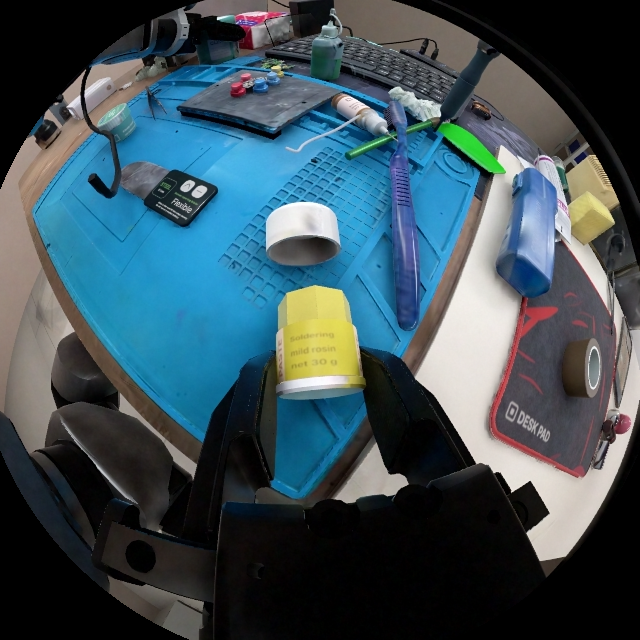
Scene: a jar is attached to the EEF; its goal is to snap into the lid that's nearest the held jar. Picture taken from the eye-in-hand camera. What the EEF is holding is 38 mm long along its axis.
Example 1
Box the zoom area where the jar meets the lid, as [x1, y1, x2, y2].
[220, 180, 510, 470]
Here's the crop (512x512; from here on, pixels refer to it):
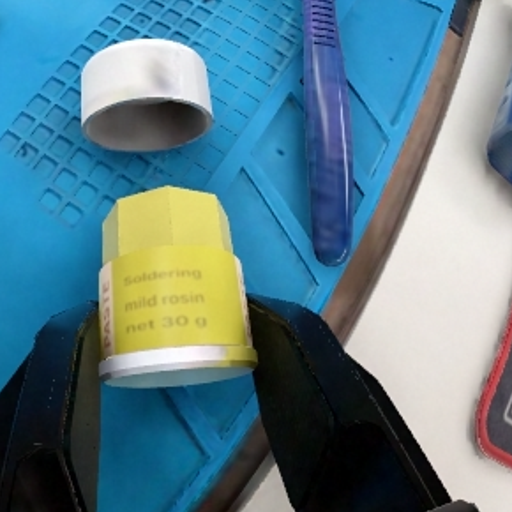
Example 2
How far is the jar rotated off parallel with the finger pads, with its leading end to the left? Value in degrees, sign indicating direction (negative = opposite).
0.7
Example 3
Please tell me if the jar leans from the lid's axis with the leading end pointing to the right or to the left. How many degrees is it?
0.3 degrees right
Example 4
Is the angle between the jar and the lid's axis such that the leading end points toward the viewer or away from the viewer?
Away
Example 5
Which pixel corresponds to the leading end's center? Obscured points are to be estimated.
[165, 220]
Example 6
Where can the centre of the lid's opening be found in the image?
[147, 128]
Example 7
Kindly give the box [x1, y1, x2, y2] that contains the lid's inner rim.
[86, 99, 208, 150]
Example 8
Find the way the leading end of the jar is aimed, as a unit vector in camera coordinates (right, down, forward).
[-0.09, -0.91, 0.41]
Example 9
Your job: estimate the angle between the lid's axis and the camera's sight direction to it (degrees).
65.7
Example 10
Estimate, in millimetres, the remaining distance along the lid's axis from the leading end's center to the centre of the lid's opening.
25.2 mm
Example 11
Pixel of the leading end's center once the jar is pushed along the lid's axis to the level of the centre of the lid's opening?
[157, 125]
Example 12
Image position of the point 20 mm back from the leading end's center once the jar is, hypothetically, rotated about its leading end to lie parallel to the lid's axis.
[172, 302]
